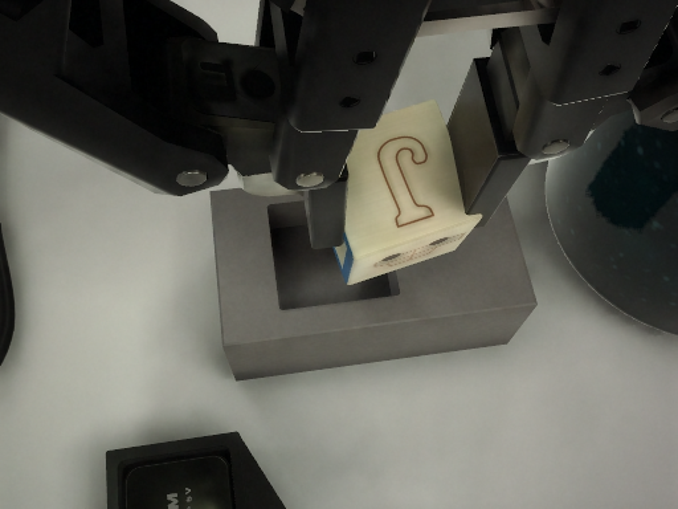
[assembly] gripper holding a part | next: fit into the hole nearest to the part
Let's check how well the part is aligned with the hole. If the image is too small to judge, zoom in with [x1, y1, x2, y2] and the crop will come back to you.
[240, 10, 590, 360]
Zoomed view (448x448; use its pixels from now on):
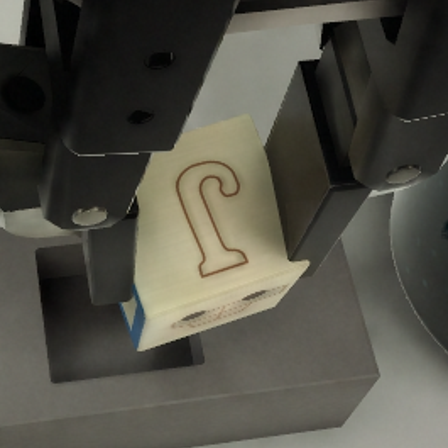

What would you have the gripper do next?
Tilt the part's upper end 2 degrees left and 12 degrees to the far side, pivoting on its bottom. Roll it 11 degrees clockwise, as seen from its upper end. Shift the part 12 mm left and 4 mm to the near side. Then slide it straight in.

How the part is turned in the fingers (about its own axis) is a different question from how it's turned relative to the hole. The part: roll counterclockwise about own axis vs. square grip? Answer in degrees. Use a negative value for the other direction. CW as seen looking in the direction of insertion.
10
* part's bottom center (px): (181, 262)
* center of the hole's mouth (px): (117, 304)
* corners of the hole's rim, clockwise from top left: (34, 248), (179, 231), (205, 364), (50, 384)
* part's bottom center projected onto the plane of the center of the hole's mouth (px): (176, 293)
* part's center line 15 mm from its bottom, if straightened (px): (188, 223)
